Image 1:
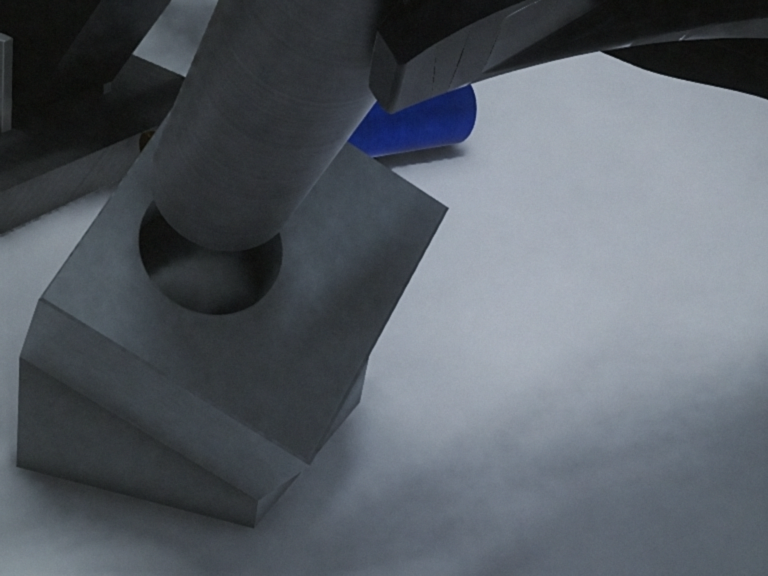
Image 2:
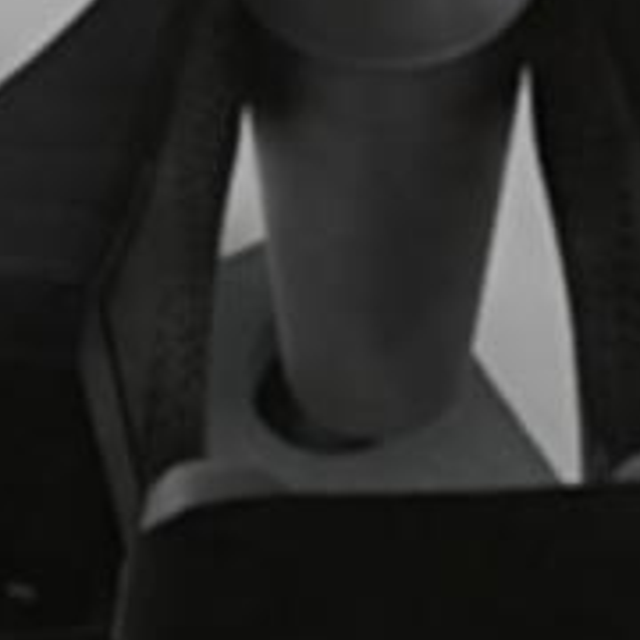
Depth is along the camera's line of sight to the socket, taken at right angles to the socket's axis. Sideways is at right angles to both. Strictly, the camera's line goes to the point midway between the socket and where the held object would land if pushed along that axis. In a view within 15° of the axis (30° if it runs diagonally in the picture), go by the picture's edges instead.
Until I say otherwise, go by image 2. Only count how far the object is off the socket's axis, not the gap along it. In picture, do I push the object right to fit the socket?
No
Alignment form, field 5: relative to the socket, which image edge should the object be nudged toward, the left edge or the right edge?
Left edge
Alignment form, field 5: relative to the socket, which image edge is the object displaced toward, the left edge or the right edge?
Right edge
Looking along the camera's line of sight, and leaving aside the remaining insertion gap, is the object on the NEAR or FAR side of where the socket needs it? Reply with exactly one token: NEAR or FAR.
NEAR
